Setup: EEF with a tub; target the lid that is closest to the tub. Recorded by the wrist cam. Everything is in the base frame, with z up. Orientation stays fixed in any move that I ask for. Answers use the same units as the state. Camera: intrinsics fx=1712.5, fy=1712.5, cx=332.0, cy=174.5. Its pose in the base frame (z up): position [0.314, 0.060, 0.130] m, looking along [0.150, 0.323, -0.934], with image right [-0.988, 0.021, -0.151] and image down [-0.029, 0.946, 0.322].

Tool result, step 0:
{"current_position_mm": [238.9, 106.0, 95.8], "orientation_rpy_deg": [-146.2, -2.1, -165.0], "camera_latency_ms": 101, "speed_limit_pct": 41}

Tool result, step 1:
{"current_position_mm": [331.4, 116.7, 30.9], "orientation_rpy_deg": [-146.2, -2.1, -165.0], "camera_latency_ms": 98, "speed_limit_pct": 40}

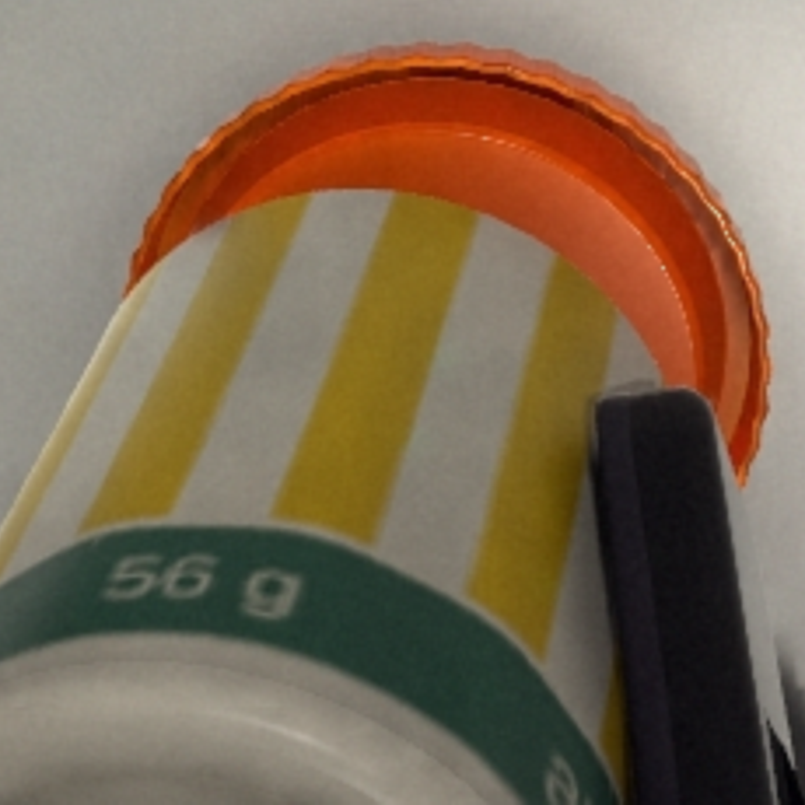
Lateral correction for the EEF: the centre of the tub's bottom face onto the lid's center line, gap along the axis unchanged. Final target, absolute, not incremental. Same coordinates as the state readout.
[327.7, 112.2, 30.9]

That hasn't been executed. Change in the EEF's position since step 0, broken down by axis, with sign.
[92.5, 10.7, -64.9]

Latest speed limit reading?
40%

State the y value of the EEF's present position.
116.7 mm

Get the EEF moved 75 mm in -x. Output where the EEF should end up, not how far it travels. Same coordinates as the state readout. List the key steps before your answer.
Now at [331.4, 116.7, 30.9]
Move by [-75.0, 0.0, 0.0]
x: 331.4 - 75.0 = 256.4
y: 116.7 + 0.0 = 116.7
z: 30.9 + 0.0 = 30.9
=> [256.4, 116.7, 30.9]
